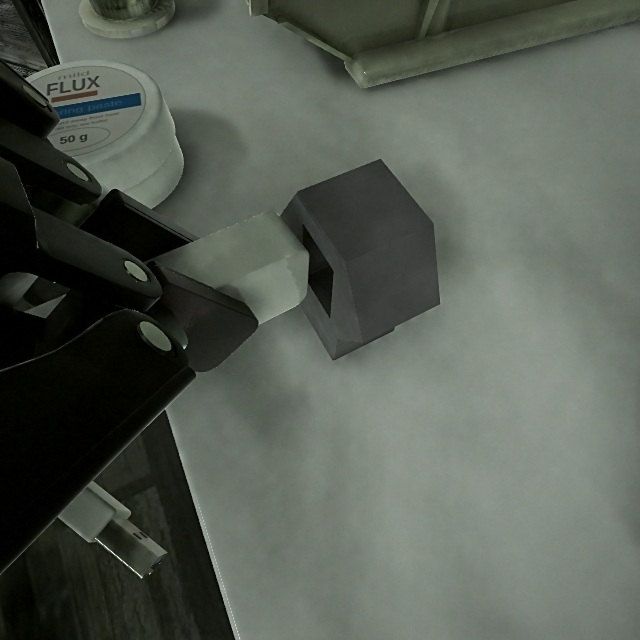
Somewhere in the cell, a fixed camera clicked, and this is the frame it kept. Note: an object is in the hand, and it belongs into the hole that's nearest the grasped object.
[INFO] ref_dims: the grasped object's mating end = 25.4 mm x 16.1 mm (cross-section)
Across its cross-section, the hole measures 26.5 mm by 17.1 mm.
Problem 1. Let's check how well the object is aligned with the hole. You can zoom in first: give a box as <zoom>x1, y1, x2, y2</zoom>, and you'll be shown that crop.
<zoom>170, 110, 430, 370</zoom>
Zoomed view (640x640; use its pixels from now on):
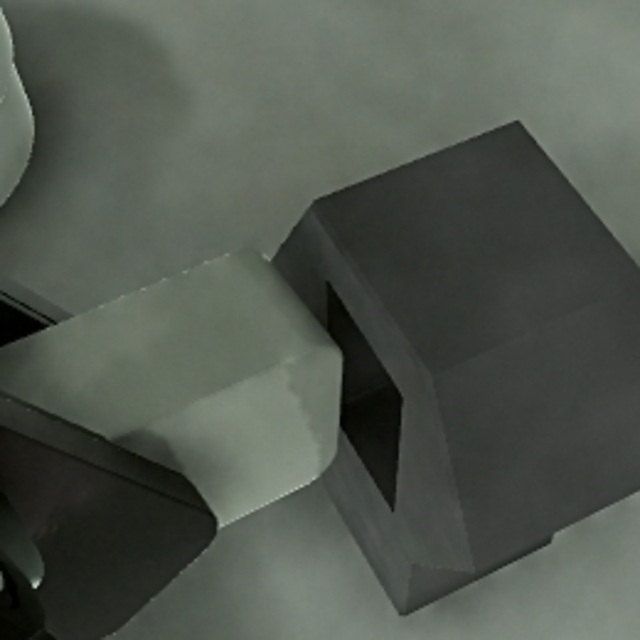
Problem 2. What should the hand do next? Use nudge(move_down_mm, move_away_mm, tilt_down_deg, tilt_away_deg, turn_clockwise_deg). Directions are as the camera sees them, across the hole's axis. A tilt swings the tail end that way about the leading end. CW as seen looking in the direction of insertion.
nudge(7.3, -2.3, -1, 6, 3)
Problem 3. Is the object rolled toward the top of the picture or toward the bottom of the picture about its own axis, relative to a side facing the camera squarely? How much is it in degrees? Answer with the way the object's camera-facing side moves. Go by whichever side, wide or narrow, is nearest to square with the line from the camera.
up, 35.3 degrees
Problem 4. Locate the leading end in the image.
(306, 358)
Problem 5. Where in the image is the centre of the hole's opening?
(362, 404)
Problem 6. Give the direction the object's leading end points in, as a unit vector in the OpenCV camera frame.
[0.84, -0.44, 0.33]
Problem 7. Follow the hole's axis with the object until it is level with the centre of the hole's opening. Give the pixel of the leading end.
(332, 347)
